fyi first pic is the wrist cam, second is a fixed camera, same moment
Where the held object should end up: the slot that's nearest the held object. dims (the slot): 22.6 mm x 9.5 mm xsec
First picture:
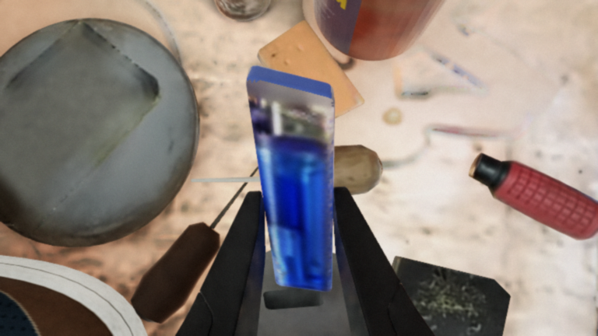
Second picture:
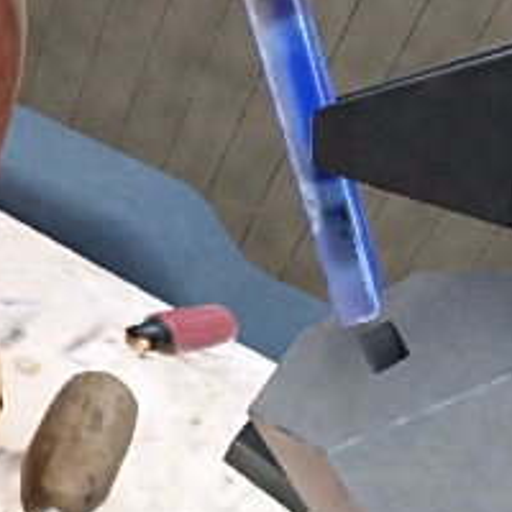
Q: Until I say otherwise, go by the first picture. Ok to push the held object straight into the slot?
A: No. Tilt the held object's back end 12° to the far side, pivoting on its leading end. Twist it 14° counterclockwise, as seen from its back end. Move the held object 5 mm left. Then slide it straight in.

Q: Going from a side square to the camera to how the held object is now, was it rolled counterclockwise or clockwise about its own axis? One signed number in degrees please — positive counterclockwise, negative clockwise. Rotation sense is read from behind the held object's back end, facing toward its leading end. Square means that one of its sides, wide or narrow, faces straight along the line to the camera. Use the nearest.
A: -14

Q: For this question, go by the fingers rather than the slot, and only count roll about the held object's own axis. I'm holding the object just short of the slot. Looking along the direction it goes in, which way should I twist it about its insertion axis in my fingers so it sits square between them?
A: Counterclockwise

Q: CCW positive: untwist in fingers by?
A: +12°
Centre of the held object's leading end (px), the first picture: (303, 280)
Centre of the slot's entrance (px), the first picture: (292, 298)
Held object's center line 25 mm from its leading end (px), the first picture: (300, 234)
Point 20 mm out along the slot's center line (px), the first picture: (288, 256)
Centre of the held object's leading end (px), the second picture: (362, 308)
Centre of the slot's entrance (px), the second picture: (381, 346)
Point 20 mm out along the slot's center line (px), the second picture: (341, 273)
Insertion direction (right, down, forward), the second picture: [0.54, 0.80, 0.27]
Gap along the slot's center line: 9 mm
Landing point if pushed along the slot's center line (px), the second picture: (378, 337)
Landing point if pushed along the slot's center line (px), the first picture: (304, 298)

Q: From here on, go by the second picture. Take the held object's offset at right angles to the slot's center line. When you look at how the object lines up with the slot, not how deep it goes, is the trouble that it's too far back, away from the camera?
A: Yes

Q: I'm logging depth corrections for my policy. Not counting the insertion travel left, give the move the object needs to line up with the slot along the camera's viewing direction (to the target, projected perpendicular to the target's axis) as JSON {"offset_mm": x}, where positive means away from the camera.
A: {"offset_mm": -5}
